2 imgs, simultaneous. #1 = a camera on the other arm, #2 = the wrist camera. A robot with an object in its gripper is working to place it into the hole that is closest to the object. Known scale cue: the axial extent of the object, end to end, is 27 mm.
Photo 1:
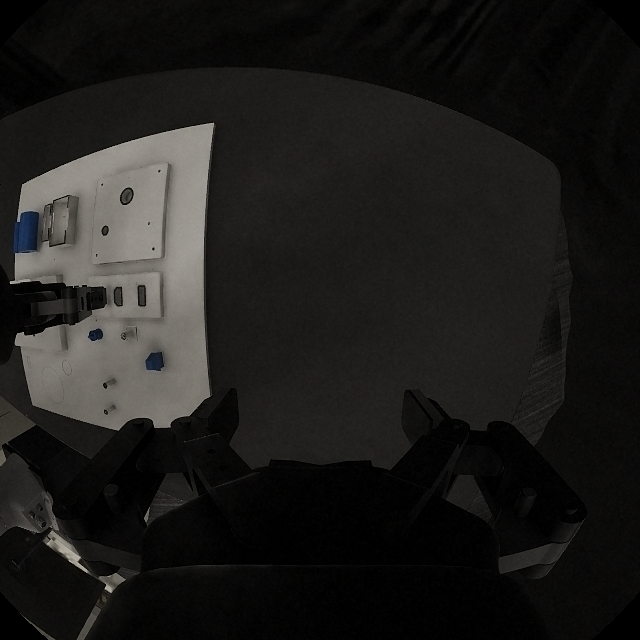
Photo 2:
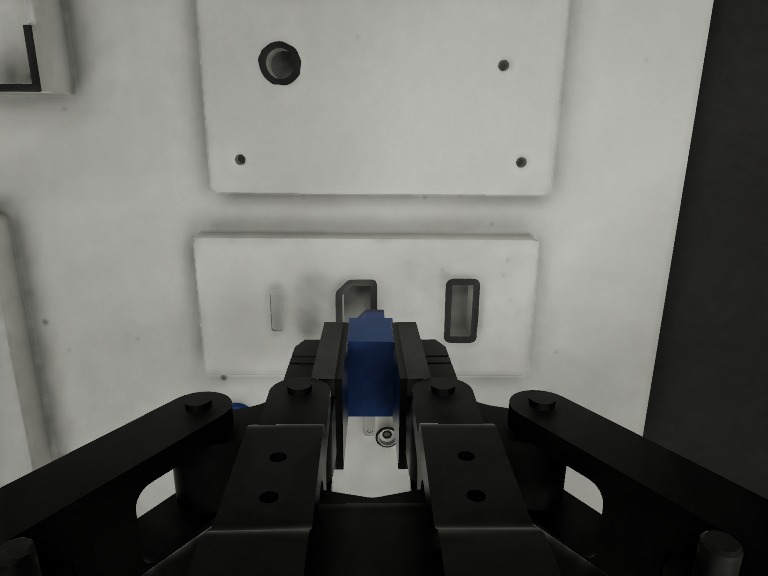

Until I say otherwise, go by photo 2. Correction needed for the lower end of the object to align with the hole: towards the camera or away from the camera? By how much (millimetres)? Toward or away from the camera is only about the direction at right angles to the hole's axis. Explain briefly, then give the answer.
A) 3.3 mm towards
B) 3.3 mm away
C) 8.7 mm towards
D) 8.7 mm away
Photo 2: leading end at x=370, y=337, hole at x=356, y=311
Photo 1: leading end at x=104, y=295, hole at x=118, y=296
Let g be the gap along the axis, d the offset away from photo 2's camera, and s the offset to the right in photo 2
s ≈ 4.8 mm
In photo 2 it looks 7.3 mm out along the axis: 0.34 g + 0.94 d - 0.03 s = 7.3
In photo 1 it looks 16.2 mm out along the axis: 0.65 g + 0.09 d - 0.76 s = 16.2
Solving: g = 31.0 mm, d = -3.3 mm
Final answer: B
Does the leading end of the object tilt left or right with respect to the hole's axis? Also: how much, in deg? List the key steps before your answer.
Leading end at x=370, y=337
20 mm back along its center line: x=370, y=367
If it were straight, that would be at x=369, y=366
The difference has a component of 0.6 px right
At about 3.82 px/mm, that's 0.6 / 3.82 = 0.2 mm
Its tail end leans asin(0.2 / 20) = 1° that way, so its leading end points left
Final answer: Left, 1 deg
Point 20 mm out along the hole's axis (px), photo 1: x=107, y=297
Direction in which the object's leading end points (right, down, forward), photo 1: [0.00, -0.16, 0.99]
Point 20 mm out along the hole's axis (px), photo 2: x=354, y=332
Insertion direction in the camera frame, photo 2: [-0.02, -0.30, 0.95]
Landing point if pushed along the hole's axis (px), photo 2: x=370, y=303
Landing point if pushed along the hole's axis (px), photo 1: x=121, y=294
